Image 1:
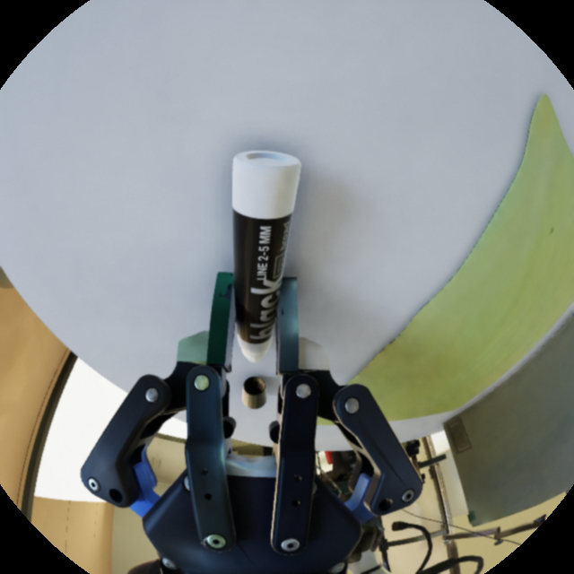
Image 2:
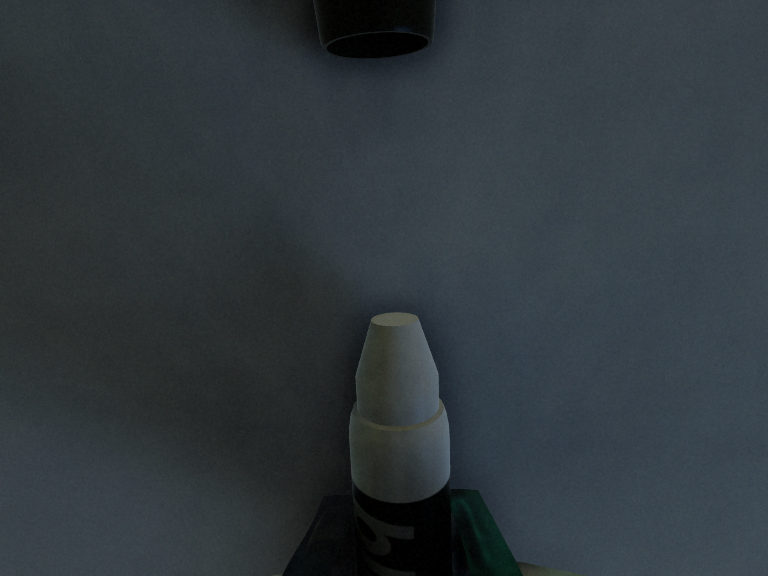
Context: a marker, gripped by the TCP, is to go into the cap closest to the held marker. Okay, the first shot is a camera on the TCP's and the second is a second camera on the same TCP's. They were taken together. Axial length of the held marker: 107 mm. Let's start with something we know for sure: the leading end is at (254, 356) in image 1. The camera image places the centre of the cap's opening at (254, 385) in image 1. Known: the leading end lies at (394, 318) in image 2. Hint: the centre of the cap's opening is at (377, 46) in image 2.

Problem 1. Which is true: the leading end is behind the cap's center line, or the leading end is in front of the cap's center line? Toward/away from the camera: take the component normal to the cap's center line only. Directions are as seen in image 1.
in front

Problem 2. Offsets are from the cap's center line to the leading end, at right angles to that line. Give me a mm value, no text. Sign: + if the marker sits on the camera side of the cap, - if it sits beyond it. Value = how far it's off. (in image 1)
2

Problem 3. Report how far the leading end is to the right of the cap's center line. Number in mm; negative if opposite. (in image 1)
0

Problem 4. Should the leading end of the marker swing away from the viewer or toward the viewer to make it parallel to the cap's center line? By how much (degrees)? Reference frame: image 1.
5.2° toward

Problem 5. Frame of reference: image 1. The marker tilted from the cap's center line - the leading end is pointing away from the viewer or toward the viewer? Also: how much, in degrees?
5.2° away

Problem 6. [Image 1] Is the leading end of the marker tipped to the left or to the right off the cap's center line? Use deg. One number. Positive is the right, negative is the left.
-0.6
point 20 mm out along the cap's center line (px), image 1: (254, 371)
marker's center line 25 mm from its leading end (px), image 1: (254, 332)
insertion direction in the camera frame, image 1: [-0.11, 0.77, 0.62]
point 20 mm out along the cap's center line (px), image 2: (385, 188)
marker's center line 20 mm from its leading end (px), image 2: (398, 425)
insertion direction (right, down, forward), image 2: [-0.06, -0.95, -0.30]
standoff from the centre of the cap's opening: 41 mm
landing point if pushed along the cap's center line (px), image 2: (379, 42)
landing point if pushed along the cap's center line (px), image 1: (253, 388)
